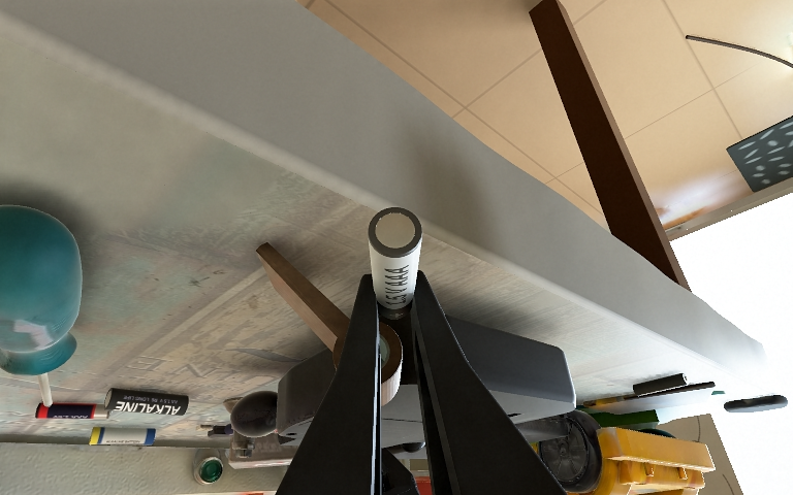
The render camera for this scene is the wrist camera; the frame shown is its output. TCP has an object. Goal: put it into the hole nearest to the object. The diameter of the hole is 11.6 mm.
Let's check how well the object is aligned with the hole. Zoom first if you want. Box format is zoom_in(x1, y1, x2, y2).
zoom_in(290, 200, 480, 390)
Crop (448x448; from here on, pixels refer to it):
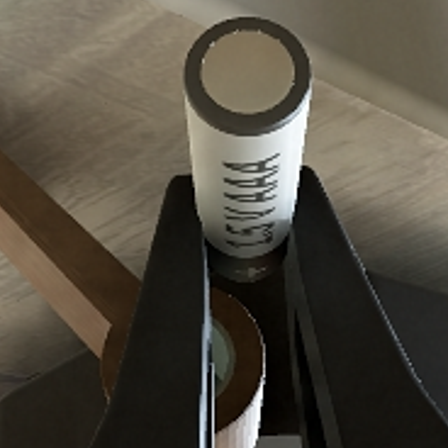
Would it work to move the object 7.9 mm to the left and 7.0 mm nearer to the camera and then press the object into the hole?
Not yet. Tilt the object's back end 6 degrees further from the camera, pivoting on its leading end. Then make that move, and guide it straight in.
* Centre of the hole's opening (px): (183, 358)
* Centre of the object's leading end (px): (245, 243)
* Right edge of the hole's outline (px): (228, 356)
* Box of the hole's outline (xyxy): [138, 315, 227, 403]
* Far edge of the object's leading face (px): (243, 203)
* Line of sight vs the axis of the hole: 18 degrees
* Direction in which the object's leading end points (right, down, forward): [-0.01, 0.42, 0.91]
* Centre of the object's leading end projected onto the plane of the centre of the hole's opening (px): (242, 304)
